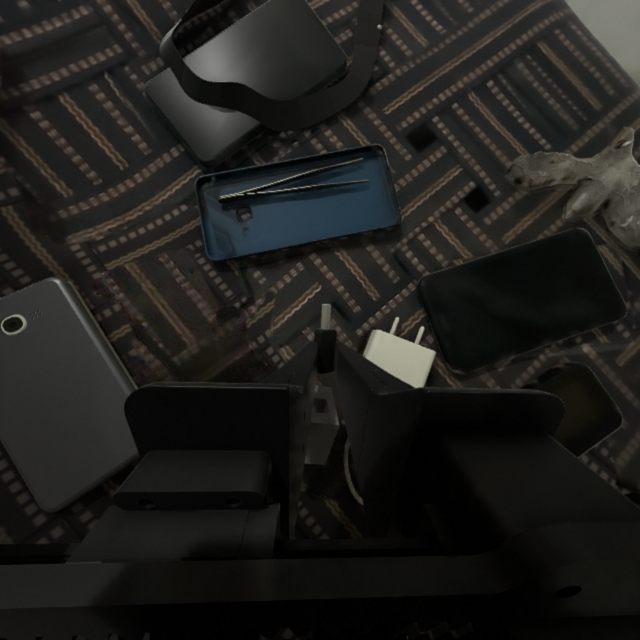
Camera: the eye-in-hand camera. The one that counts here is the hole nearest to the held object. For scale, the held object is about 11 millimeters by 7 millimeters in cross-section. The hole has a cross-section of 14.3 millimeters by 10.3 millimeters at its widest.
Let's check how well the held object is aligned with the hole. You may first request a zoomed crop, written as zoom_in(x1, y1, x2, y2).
zoom_in(250, 290, 400, 440)
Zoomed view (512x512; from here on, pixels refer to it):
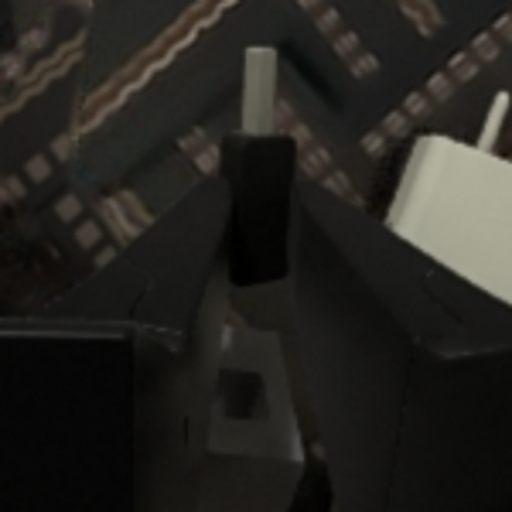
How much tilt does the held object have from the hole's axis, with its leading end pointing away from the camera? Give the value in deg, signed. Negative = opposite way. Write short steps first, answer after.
If it were straight, the held object would be seen about 56° from end-on
It's seen about 67° from end-on
Its rear end leans 67 - 56 = 11° further from the camera, so its leading end points nearer to the camera
Final answer: -11
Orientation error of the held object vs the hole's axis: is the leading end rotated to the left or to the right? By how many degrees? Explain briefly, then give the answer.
Leading end at (252, 277)
30 mm back along its center line: (260, 94)
If it were straight, that would be at (301, 110)
The difference has a component of 44.8 px to the left
At about 6.65 px/mm, that's 44.8 / 6.65 = 6.7 mm
Its rear end leans asin(6.7 / 30) = 13° that way, so its leading end points to the right
Final answer: 13° right
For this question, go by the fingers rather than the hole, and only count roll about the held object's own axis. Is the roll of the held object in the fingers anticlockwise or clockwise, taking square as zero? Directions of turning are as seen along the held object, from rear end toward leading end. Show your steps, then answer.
Across its leading end, its midline runs from (222, 283) to (279, 272)
Square in the fingers, that would run from (218, 277) to (285, 278)
So it's rolled about 28° anticlockwise
Final answer: Anticlockwise
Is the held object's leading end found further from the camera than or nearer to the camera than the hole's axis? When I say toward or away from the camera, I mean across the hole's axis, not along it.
Further
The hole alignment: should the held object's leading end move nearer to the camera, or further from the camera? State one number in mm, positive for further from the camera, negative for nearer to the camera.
-7.7
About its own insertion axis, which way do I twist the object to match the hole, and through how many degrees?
Clockwise, through 23 degrees.
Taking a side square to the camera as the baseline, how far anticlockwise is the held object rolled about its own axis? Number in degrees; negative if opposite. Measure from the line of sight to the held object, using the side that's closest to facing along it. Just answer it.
33
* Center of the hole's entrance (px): (224, 391)
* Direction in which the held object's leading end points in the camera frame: [-0.04, 0.99, 0.15]
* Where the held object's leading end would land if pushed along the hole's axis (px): (228, 358)
